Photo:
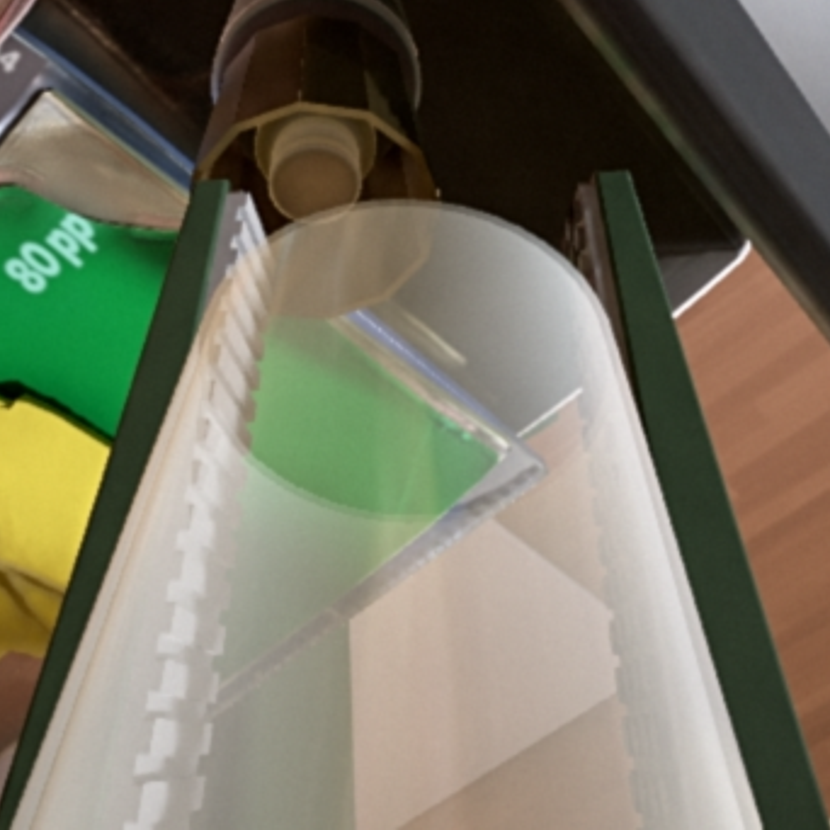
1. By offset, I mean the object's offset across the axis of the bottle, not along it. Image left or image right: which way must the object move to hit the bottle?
Image left
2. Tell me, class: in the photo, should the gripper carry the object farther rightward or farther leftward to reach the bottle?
It should carry it farther leftward.
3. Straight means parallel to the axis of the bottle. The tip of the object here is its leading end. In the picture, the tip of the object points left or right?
right
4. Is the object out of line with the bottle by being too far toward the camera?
Yes
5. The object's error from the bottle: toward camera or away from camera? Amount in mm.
Toward camera, 3.2 mm.
